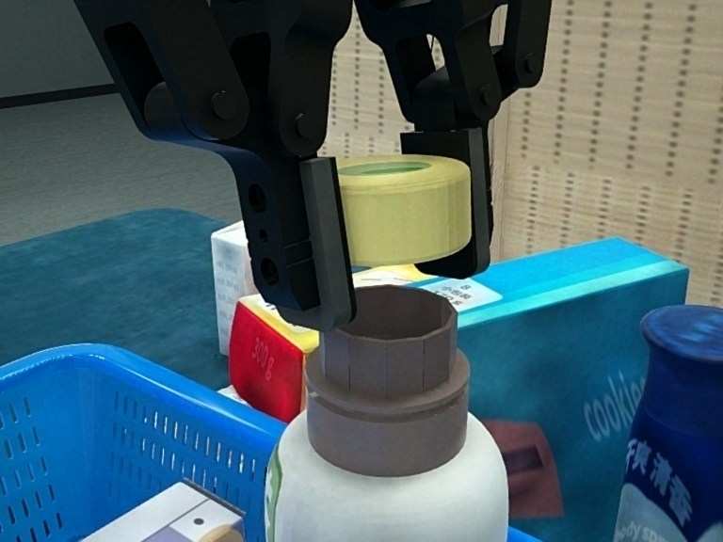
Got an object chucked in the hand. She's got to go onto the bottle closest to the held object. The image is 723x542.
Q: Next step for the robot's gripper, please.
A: Swing the object's top 3 degrees right and 4 degrees toward the camera, pivoting on its lower end. Then guide it straight on.
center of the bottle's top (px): (387, 311)
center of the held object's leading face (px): (386, 242)
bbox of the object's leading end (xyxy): [303, 221, 471, 268]
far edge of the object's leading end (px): (387, 221)
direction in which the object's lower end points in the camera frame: [0.06, 0.95, 0.31]
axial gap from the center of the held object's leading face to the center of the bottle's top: 17.8 mm
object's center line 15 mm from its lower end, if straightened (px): (387, 181)
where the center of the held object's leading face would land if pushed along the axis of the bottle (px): (386, 310)
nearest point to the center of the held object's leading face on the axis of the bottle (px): (388, 243)
